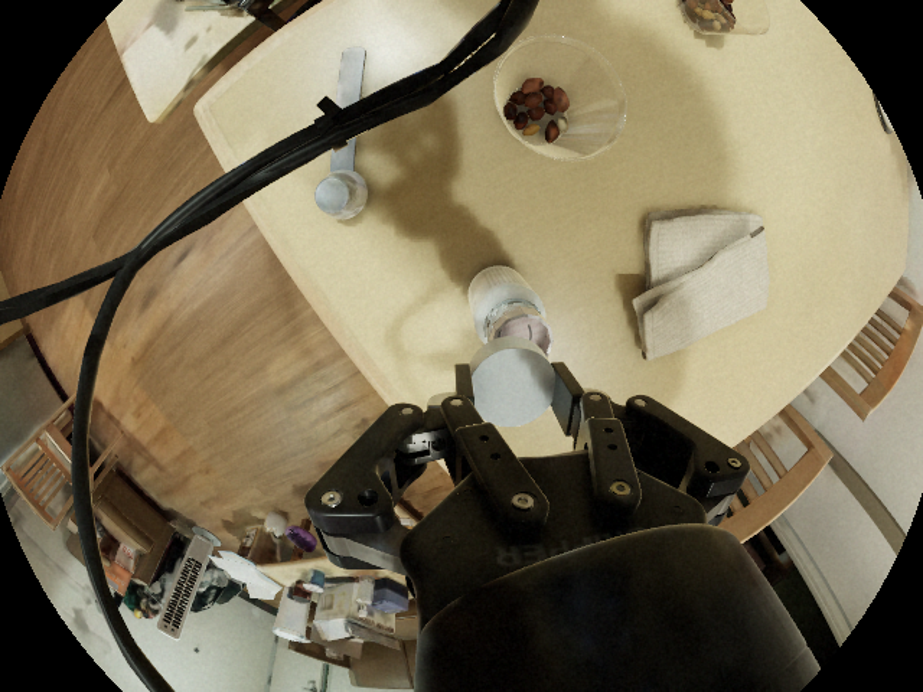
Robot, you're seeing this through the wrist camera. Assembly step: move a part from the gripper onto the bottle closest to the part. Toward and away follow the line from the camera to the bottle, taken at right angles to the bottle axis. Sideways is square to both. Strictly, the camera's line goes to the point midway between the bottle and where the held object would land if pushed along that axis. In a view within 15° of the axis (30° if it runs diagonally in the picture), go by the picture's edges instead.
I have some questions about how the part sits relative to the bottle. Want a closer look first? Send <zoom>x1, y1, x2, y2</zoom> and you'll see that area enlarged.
<zoom>440, 290, 610, 460</zoom>
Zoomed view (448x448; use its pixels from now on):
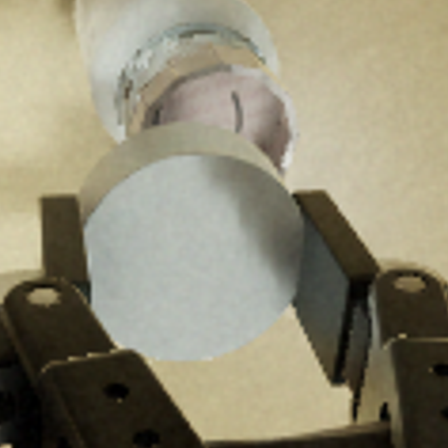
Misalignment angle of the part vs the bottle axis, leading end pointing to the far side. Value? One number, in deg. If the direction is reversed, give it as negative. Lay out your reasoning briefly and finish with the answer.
If it were straight, the part would be seen about 34° from end-on
It's seen about 27° from end-on
Its rear end leans 34 - 27 = 7° to the near side, so its leading end points to the far side
Final answer: 7
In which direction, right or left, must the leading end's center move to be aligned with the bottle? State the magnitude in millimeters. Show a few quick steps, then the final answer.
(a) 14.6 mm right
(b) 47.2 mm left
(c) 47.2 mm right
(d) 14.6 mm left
Leading end at (180, 225), bottle at (219, 141)
Gap along the axis ≈ 26.0 mm
Pushed straight on, it lands at (160, 165)
Its miss has a component of 64.1 px left
Scale that way ≈ 4.4 px/mm
Offset = 64.1 / 4.4 = 14.6 mm
Final answer: a
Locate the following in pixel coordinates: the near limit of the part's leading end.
(139, 131)
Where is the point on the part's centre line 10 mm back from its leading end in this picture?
(188, 248)
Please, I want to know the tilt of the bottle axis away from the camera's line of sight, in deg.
30 degrees
